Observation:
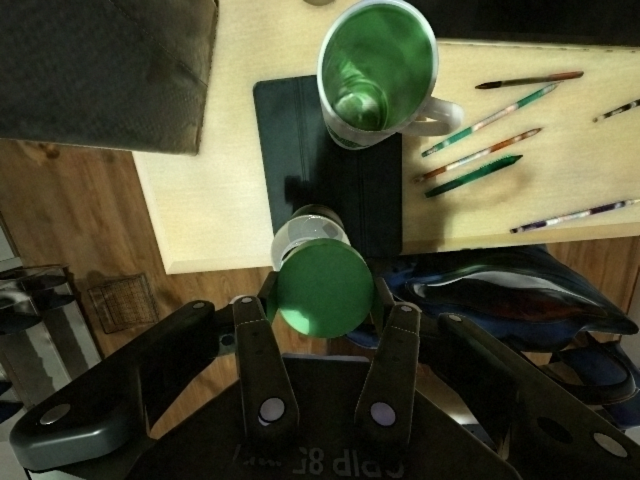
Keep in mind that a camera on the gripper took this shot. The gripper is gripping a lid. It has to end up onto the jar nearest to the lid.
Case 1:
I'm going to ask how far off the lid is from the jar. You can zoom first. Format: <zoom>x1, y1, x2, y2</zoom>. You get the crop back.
<zoom>240, 200, 410, 370</zoom>
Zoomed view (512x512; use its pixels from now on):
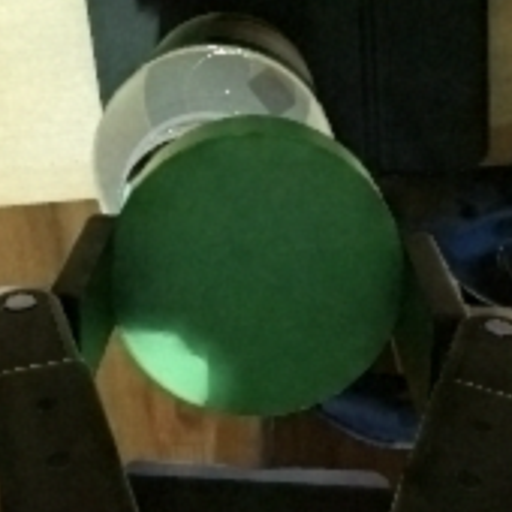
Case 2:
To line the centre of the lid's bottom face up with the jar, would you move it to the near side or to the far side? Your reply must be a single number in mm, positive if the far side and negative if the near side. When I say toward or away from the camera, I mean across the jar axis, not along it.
9.7
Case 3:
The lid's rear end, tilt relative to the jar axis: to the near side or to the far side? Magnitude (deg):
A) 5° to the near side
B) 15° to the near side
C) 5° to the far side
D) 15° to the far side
A
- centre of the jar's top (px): (204, 217)
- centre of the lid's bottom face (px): (254, 248)
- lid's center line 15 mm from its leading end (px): (254, 274)
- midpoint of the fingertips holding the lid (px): (253, 259)
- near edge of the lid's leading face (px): (270, 115)
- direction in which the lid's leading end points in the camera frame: [0.01, -0.16, 0.99]
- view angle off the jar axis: 23°
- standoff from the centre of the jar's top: 37.3 mm
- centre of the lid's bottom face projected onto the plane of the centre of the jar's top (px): (255, 189)
